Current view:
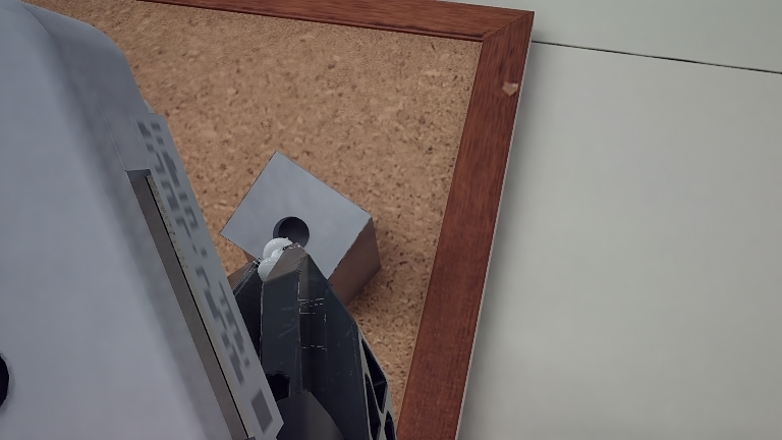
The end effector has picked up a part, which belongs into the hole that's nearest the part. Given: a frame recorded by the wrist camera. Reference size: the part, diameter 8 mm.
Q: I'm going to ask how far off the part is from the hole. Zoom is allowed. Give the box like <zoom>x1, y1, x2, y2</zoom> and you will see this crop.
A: <zoom>260, 180, 370, 290</zoom>
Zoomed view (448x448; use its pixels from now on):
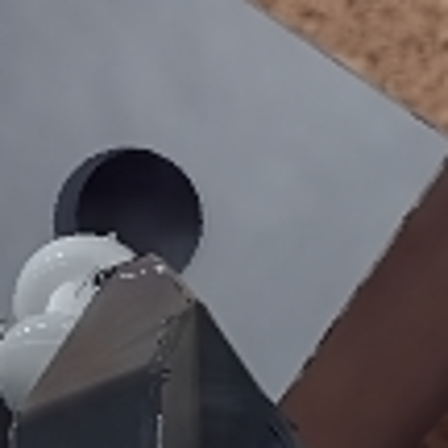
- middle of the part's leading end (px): [113, 232]
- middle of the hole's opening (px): [128, 221]
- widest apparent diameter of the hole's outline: 150 px
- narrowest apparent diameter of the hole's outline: 147 px
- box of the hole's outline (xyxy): [53, 147, 202, 295]
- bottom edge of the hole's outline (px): [128, 295]
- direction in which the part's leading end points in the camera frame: [0.01, -0.31, 0.95]

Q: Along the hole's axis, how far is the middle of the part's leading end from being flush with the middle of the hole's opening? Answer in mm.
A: Can't tell exactly when looking along the axis: roughly 19 to 43 mm. A look from the side would settle it.
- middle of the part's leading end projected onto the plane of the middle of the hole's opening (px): [152, 221]

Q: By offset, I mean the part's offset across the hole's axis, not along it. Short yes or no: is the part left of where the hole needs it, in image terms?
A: No

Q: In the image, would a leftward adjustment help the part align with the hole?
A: Yes

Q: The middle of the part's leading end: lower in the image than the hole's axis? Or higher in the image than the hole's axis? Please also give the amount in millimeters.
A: 0 mm

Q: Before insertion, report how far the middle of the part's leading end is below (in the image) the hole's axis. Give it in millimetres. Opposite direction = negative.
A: 0

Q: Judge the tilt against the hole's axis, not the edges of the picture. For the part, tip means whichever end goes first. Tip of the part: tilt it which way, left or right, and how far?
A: 2° to the left

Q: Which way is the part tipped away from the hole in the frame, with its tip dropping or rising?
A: rising
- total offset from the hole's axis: 2 mm
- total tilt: 18°
